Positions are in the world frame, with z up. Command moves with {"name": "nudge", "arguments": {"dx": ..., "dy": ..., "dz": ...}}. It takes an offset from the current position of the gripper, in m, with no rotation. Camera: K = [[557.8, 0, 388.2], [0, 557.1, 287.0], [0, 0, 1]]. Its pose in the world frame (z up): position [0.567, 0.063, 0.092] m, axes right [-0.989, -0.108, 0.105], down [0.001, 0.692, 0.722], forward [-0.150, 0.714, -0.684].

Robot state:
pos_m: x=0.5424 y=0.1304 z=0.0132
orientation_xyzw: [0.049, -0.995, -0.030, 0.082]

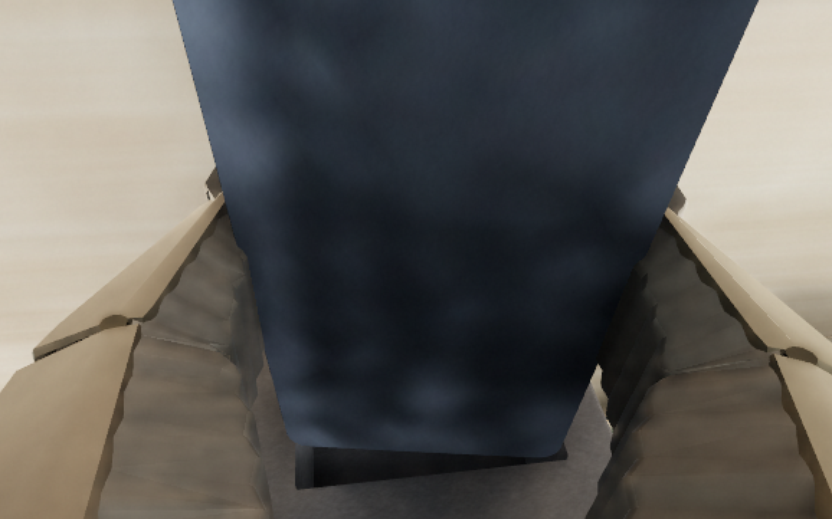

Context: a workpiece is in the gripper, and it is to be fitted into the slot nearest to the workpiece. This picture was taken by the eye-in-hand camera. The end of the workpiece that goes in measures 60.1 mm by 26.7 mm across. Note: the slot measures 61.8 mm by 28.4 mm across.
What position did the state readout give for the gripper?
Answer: x=0.5424 y=0.1304 z=0.0132
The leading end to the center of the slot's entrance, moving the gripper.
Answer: {"name": "nudge", "arguments": {"dx": -0.0012, "dy": 0.0054, "dz": 0.0007}}
